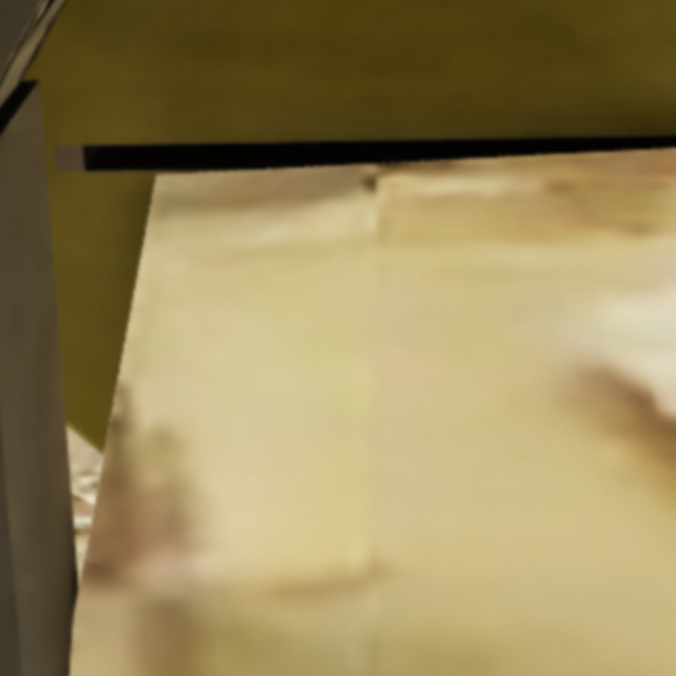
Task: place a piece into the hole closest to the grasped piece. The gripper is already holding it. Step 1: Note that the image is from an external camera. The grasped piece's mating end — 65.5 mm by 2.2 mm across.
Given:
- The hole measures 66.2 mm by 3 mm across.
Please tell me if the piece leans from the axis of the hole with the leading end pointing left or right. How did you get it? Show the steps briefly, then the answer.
Leading end at (490, 165)
50 mm back along its center line: (642, 568)
If it were straight, that would be at (505, 489)
The difference has a component of 144.4 px right
At about 18.0 px/mm, that's 144.4 / 18.0 = 8.0 mm
Its rear end leans asin(8.0 / 50) = 9° that way, so its leading end points left
=> Left
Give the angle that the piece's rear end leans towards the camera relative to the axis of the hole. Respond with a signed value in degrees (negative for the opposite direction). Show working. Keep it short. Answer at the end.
Leading end at (490, 165)
50 mm back along its center line: (642, 568)
If it were straight, that would be at (505, 489)
The difference has a component of 75.7 px away from the camera
At about 13.2 px/mm, that's 75.7 / 13.2 = 5.7 mm
Its rear end leans asin(5.7 / 50) = 7° that way, so its leading end points towards the camera
=> -7
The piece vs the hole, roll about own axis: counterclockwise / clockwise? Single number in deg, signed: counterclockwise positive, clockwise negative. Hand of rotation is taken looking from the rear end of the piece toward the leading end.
-2
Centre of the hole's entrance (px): (408, 154)
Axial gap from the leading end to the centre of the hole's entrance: 7.9 mm
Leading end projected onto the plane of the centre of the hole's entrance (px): (489, 133)
